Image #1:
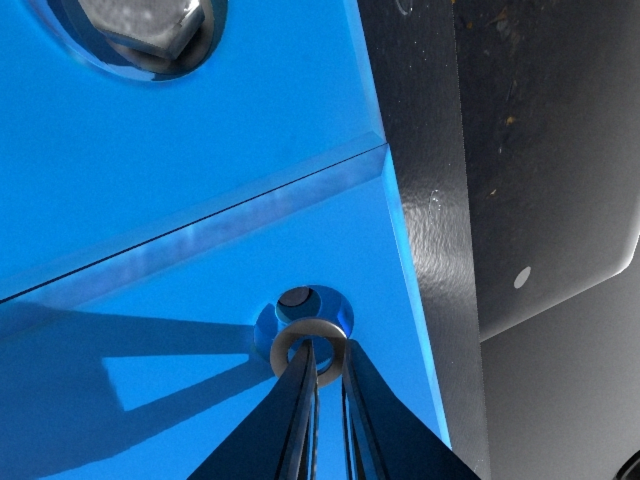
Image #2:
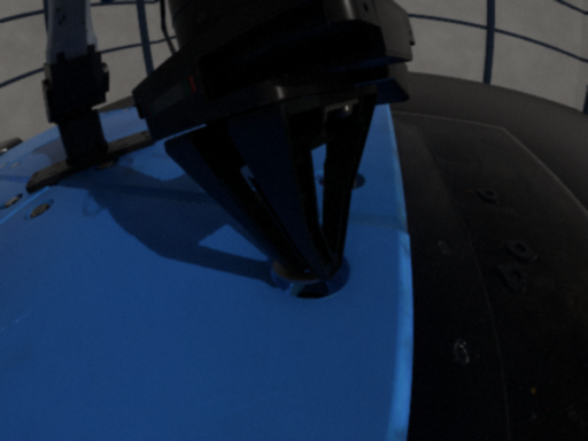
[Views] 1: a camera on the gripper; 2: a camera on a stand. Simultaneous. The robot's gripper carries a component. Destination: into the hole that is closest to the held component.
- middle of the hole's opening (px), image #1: (306, 330)
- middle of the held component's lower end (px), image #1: (310, 351)
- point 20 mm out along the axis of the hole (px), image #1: (319, 372)
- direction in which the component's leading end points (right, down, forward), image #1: [-0.11, -0.20, 0.97]
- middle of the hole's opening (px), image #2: (310, 268)
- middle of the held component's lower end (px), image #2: (304, 267)
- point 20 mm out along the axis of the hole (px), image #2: (310, 237)
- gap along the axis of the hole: 6 mm
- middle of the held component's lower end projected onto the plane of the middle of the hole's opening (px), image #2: (304, 275)
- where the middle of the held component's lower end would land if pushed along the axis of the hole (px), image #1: (307, 341)
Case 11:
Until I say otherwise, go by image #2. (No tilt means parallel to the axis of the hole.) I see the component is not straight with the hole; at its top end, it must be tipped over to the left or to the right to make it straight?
It must be tipped to the right.
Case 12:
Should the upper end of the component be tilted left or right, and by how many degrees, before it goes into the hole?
Right, 2 degrees
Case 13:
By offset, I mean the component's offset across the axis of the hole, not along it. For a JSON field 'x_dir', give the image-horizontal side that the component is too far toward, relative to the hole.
left
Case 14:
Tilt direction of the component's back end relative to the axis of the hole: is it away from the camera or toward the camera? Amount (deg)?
12 degrees away
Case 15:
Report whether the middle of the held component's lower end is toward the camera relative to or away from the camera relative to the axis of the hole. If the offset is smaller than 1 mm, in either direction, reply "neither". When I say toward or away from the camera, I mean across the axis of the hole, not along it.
toward
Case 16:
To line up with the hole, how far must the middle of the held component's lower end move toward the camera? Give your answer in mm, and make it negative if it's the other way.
-5
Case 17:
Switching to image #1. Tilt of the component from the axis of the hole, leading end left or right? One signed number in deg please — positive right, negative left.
6
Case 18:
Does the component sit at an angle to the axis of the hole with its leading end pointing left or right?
right
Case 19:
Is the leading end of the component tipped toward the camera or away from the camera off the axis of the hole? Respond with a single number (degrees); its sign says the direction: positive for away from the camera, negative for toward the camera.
10
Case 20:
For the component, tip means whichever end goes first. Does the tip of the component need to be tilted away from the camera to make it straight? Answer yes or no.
no
